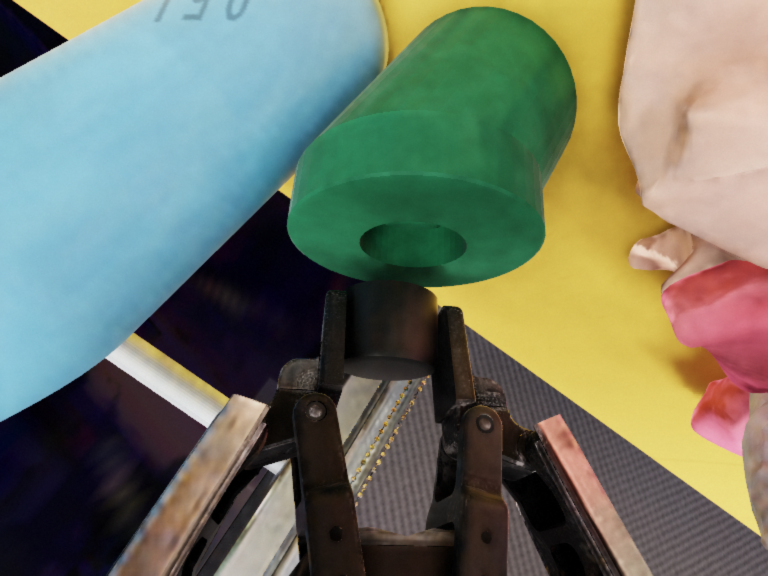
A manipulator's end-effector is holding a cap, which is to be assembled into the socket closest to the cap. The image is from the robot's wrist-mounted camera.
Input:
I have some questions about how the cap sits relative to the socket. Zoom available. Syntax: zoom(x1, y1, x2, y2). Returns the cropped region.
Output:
zoom(290, 110, 560, 380)
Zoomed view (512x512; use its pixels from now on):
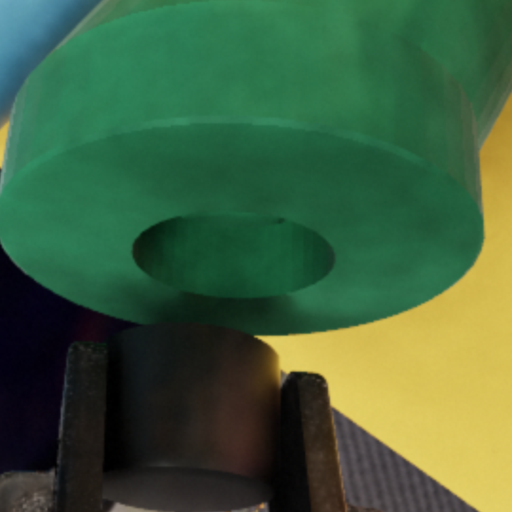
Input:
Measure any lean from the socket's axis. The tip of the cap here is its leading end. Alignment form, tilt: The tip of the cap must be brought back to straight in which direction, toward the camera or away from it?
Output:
The tip must be brought back 5° toward the camera.
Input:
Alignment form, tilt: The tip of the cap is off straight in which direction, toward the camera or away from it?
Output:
The tip is off straight by 5° away from the camera.
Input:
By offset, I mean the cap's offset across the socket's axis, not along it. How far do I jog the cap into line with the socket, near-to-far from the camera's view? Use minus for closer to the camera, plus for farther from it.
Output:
-16.6 mm
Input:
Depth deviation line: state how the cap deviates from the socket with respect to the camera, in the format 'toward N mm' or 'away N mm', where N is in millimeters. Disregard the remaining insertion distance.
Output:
away 16.6 mm
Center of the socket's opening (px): x=232, y=260
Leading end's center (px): x=187, y=361
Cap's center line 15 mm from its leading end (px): x=184, y=431
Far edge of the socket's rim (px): x=228, y=297
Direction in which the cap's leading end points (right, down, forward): [0.05, -0.91, 0.41]
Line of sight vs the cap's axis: 67 degrees
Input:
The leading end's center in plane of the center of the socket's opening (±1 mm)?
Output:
No
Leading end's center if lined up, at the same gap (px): x=228, y=337
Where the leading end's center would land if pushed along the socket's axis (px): x=192, y=291
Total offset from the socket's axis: 18.3 mm
